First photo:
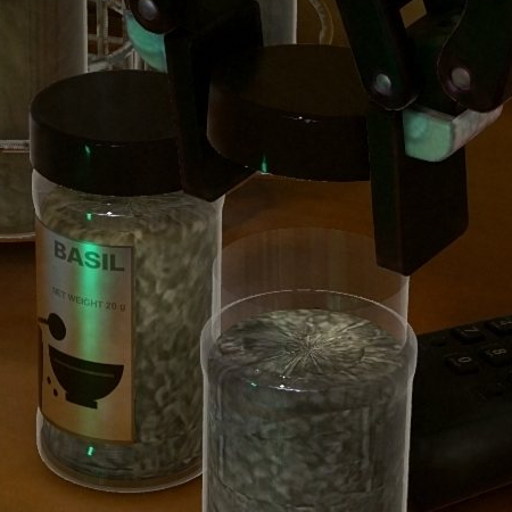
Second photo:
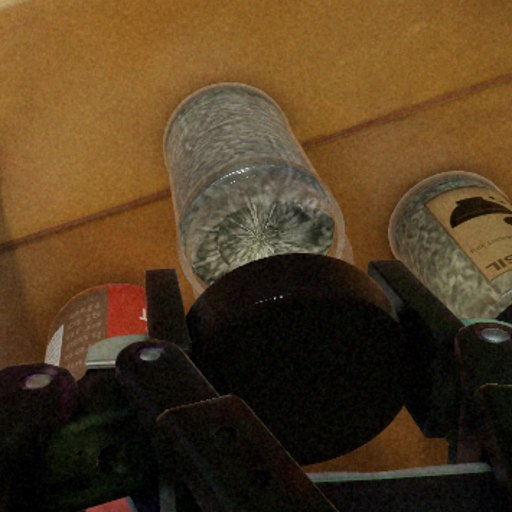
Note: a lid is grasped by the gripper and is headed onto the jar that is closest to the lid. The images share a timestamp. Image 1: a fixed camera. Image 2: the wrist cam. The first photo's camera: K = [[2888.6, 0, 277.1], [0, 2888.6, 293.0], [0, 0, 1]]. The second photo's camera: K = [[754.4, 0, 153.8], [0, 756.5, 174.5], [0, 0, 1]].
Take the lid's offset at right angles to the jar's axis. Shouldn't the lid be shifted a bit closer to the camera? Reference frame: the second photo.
No
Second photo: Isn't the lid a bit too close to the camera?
Yes
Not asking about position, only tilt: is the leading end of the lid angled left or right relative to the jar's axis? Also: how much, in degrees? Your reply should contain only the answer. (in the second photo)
Right, 1°
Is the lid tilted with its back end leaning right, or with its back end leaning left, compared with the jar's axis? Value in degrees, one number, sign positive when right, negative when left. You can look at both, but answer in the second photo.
-1
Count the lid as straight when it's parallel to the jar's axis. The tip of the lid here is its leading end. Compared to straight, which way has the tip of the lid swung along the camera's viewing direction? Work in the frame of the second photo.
Toward the camera
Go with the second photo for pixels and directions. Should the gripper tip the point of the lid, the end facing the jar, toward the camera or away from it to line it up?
Away from it
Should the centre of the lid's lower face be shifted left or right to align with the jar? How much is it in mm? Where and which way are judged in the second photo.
Right, 2.2 mm
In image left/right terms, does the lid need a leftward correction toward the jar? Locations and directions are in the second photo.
No
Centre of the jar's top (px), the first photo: (309, 333)
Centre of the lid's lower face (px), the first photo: (320, 141)
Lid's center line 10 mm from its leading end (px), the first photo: (324, 92)
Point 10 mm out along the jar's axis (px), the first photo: (310, 289)
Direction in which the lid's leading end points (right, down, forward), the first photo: [-0.07, 0.92, 0.39]
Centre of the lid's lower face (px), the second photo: (286, 343)
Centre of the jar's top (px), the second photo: (262, 244)
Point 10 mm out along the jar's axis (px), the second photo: (269, 264)
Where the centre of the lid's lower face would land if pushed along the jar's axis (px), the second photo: (251, 239)
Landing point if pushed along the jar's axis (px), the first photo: (315, 340)
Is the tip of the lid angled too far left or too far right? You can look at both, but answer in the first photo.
Too far left
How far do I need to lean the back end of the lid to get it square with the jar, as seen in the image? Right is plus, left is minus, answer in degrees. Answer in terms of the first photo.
-3°
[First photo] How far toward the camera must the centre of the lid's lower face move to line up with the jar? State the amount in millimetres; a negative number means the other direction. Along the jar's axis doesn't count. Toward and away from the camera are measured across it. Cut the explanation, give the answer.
-3.2
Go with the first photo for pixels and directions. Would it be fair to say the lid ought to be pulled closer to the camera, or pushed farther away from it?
pushed
